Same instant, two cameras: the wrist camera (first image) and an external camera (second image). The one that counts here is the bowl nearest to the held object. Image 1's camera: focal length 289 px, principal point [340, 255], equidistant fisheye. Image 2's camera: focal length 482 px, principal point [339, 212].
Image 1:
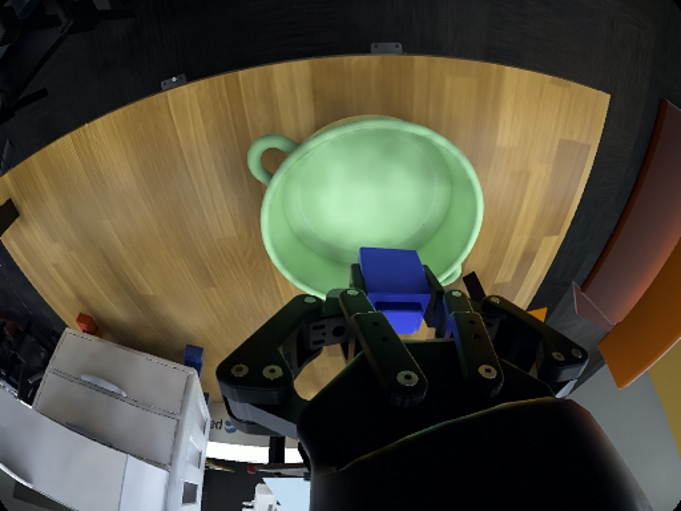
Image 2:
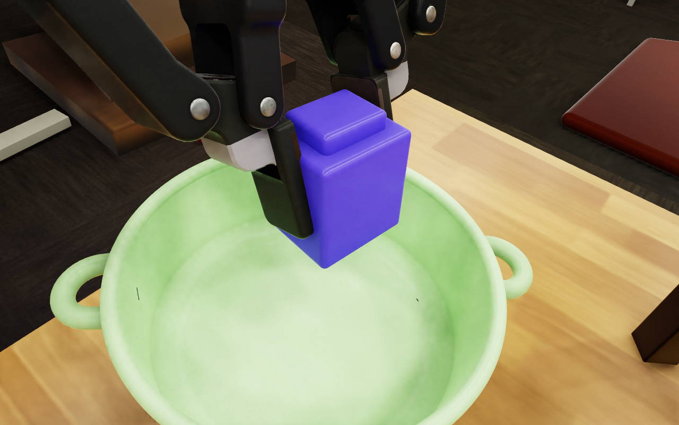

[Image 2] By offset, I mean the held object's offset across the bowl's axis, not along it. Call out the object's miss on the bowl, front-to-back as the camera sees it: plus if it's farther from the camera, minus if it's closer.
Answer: -2.9 mm

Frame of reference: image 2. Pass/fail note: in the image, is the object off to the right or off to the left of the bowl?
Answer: Off to the right

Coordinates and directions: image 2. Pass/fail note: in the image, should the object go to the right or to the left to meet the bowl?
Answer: To the left

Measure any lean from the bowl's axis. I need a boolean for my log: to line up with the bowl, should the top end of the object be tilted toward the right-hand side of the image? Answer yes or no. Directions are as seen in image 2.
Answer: yes

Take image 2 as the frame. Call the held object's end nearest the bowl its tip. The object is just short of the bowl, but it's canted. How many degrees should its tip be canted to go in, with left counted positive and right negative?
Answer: +4.1°

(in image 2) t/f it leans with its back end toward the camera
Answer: false

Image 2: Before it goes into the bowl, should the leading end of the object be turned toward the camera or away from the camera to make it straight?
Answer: away

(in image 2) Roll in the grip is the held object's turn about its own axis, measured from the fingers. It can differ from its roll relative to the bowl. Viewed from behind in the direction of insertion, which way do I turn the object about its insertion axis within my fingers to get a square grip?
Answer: Anticlockwise
